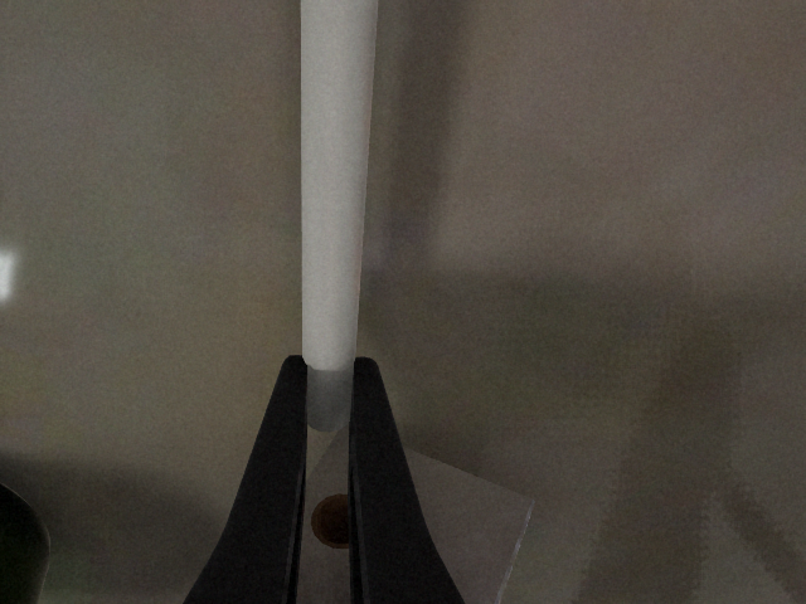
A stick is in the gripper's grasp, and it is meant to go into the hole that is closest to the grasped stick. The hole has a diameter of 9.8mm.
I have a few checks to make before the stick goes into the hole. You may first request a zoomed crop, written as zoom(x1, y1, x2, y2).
zoom(150, 274, 480, 604)
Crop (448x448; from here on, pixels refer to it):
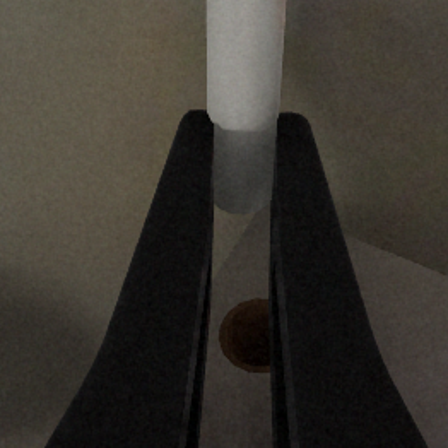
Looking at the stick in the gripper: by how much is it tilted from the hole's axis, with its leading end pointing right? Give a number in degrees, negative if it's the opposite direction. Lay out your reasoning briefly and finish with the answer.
Leading end at (241, 191)
30 mm back along its center line: (246, 4)
If it were straight, that would be at (243, 4)
The difference has a component of 3.4 px right
At about 10.02 px/mm, that's 3.4 / 10.02 = 0.3 mm
Its back end leans asin(0.3 / 30) = 1° that way, so its leading end points left
Answer: -1
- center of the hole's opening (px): (260, 334)
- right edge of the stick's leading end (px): (274, 192)
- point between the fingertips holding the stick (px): (244, 133)
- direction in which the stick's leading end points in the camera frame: [-0.08, 0.72, 0.69]
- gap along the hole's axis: 32.1 mm
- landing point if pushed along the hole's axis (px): (239, 334)
